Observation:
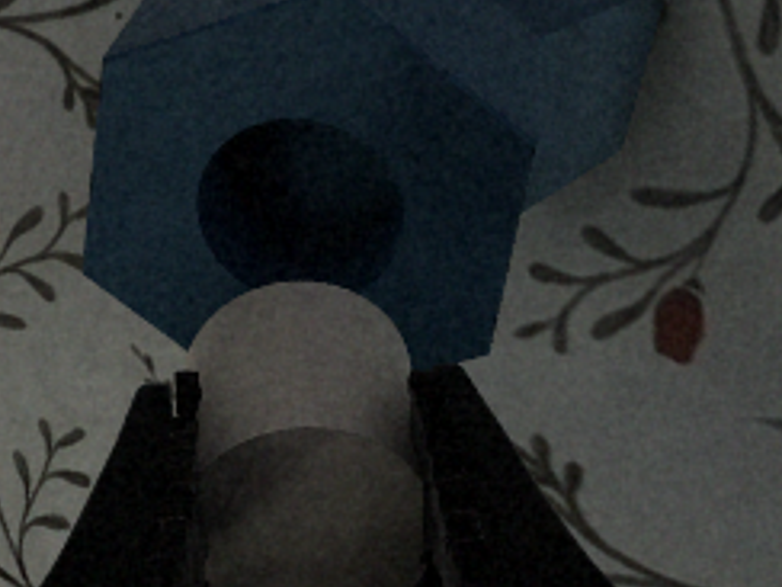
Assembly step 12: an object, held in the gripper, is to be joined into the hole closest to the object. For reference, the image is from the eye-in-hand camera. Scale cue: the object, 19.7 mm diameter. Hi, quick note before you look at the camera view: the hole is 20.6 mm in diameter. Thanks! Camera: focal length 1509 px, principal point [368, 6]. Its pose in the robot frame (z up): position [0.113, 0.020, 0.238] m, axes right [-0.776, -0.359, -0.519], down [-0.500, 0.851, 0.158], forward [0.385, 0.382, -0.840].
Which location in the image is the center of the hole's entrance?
[299, 213]

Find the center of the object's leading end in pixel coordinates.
[297, 379]

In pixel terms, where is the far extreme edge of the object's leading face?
[271, 471]

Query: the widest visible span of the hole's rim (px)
209 px

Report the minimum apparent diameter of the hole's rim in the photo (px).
181 px

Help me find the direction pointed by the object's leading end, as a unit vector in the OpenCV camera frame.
[-0.07, -0.35, 0.94]

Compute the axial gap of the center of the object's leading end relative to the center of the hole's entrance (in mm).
19.7 mm

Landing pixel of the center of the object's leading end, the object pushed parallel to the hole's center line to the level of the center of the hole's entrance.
[329, 260]

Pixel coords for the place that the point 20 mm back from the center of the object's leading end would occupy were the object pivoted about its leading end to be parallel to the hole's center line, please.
[255, 538]

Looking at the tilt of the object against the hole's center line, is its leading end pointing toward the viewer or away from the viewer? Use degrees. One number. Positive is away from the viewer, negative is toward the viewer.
4

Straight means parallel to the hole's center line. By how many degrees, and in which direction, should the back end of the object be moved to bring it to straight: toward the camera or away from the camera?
4°, away from the camera

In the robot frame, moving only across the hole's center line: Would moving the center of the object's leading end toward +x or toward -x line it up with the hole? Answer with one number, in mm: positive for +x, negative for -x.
4.1

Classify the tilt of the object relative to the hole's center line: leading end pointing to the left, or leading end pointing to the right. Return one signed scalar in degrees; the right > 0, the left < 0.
-10

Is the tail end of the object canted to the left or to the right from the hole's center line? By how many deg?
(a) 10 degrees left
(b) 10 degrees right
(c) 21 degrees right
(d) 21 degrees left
b

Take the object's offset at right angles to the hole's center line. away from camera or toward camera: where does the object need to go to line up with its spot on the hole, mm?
toward camera, 4.3 mm

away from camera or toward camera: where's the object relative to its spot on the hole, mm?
away from camera, 4.3 mm

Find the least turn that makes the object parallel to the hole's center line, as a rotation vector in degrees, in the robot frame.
[-4, 9, -2]

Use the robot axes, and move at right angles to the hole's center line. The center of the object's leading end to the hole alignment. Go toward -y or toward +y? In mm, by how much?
-y, 3.8 mm

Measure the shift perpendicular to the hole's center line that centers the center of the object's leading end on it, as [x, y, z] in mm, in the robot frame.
[4.1, -3.8, 2.0]
